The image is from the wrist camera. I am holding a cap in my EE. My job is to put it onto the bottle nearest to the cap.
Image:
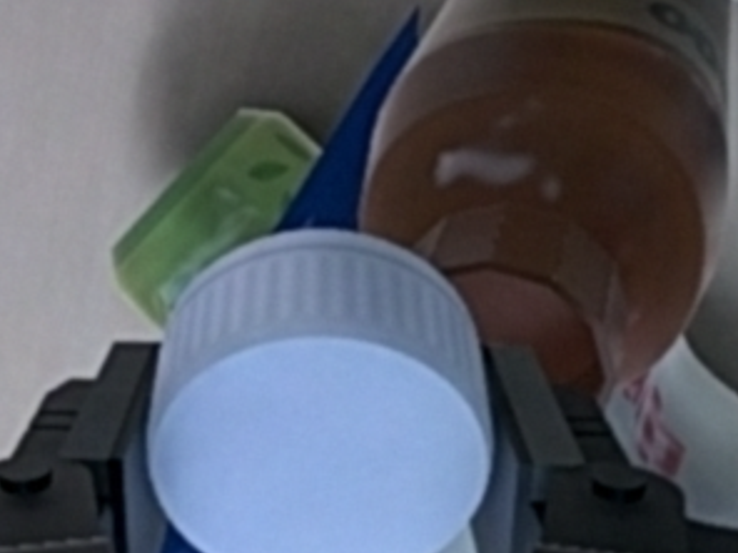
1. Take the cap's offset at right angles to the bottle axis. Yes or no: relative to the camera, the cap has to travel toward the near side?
No
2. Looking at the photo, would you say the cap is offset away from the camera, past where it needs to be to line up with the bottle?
No
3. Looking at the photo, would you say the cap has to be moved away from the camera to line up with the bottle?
Yes
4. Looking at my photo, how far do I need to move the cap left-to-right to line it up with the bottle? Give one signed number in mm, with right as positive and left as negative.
+20.7 mm
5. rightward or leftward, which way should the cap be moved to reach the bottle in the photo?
rightward
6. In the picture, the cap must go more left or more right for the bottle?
More right
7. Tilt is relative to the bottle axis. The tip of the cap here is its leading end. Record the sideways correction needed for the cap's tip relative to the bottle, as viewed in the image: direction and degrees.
Right, 16°
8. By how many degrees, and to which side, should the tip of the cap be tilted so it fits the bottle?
16° to the right
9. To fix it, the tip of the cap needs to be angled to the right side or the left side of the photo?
It needs to be angled to the right side.
